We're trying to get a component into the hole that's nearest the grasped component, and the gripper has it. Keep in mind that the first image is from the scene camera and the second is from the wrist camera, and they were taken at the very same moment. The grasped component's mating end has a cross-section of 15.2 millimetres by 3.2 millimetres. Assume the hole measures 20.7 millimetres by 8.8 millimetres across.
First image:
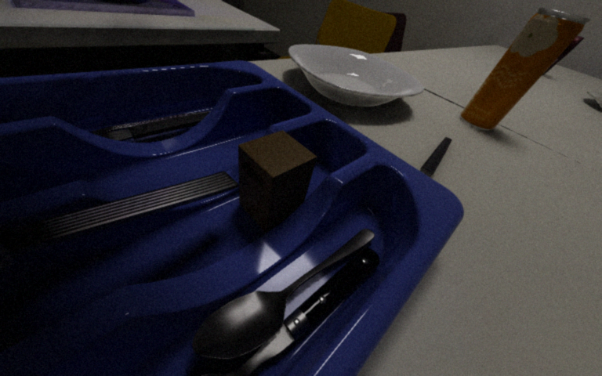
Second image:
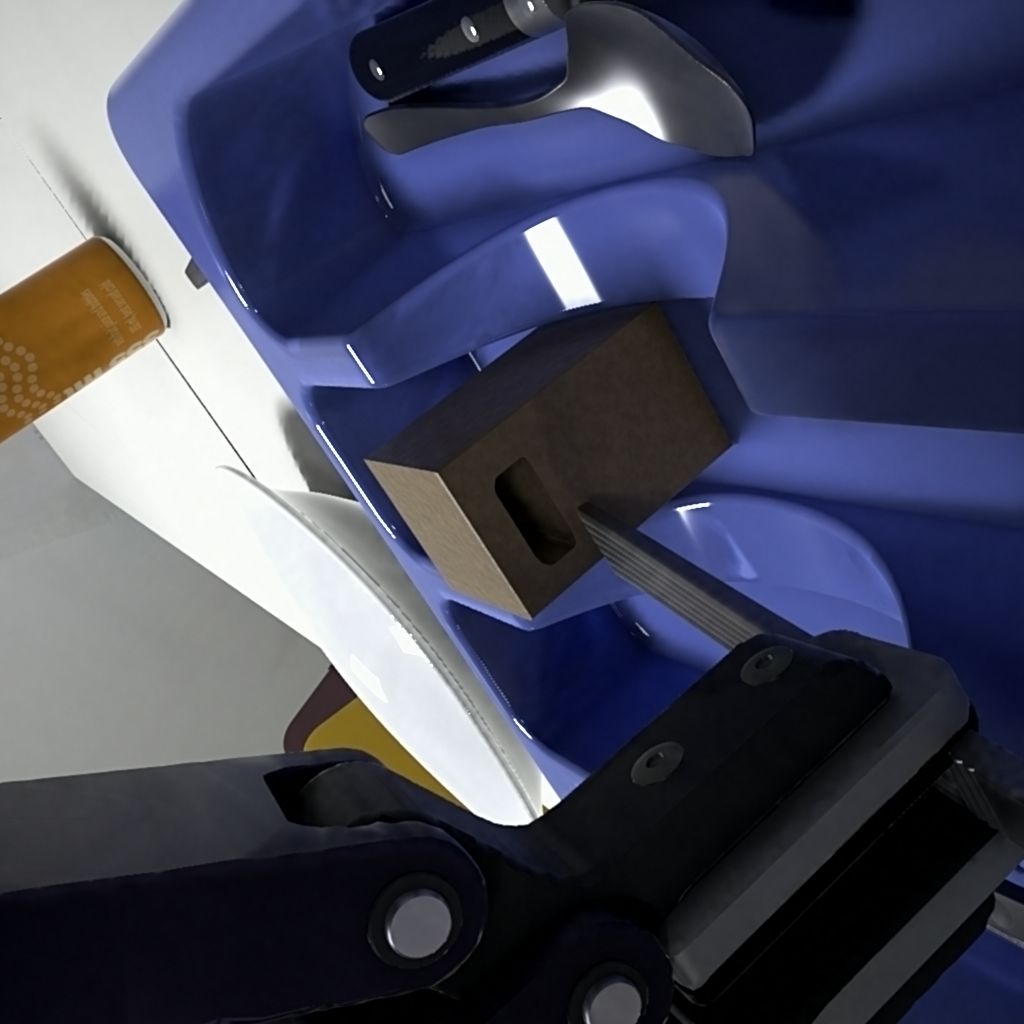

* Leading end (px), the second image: (600, 537)
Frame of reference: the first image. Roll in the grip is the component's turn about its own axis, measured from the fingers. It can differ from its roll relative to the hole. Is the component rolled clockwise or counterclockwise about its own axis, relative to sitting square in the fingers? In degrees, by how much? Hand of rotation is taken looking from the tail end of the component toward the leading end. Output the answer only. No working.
Clockwise, 1 degree
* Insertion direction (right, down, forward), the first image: [0.71, -0.40, 0.58]
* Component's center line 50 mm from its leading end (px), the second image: (711, 608)
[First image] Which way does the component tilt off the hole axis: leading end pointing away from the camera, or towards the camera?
Away
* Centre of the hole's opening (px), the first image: (253, 174)
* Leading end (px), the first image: (232, 178)
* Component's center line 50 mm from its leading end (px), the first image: (140, 205)
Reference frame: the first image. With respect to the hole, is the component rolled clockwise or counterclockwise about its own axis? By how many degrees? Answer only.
0 degrees
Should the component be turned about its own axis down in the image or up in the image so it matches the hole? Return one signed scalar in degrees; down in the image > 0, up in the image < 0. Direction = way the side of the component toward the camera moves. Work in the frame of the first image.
0
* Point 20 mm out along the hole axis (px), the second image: (591, 526)
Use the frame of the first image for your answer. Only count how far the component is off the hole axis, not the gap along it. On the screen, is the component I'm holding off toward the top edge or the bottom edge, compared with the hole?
top
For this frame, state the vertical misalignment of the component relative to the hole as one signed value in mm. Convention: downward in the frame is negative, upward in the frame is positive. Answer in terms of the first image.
+2.7 mm
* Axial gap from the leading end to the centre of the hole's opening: 9.9 mm
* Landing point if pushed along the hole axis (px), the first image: (245, 172)
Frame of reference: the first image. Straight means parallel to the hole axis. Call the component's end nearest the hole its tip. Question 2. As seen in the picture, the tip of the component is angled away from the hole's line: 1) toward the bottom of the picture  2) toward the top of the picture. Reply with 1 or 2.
1
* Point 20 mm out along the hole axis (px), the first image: (223, 187)
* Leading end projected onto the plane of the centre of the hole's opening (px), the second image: (572, 531)
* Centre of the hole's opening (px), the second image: (535, 513)
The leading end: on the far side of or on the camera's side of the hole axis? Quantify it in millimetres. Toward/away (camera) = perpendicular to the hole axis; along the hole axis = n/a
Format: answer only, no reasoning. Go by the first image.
Far side, 8.4 mm
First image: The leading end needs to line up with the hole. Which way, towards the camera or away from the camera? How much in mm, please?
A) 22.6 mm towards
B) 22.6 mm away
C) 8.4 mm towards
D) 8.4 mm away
C
